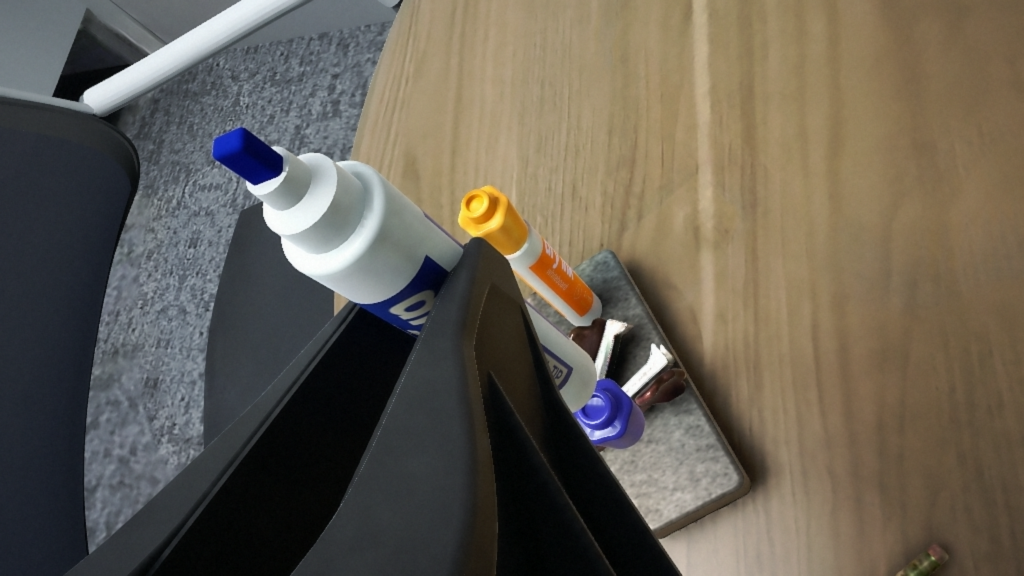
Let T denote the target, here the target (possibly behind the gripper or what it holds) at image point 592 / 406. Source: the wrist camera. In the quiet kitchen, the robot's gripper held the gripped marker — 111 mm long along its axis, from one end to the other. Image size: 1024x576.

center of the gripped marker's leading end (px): (563, 380)
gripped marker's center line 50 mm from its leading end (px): (468, 312)
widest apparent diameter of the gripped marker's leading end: 72 px
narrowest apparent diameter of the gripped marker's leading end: 65 px
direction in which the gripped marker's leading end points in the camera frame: [0.41, 0.36, 0.84]
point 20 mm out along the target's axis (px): (569, 391)
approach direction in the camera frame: [0.40, 0.33, 0.85]
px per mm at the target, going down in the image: 3.5
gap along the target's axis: 32.0 mm
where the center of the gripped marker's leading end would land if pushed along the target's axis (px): (601, 405)
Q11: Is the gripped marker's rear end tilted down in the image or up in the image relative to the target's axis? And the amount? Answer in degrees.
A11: up, 2 degrees
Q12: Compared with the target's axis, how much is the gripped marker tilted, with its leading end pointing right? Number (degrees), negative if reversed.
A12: +1
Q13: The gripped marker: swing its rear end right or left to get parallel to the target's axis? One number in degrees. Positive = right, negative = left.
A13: +1
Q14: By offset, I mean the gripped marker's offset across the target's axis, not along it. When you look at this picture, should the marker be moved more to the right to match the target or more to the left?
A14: left
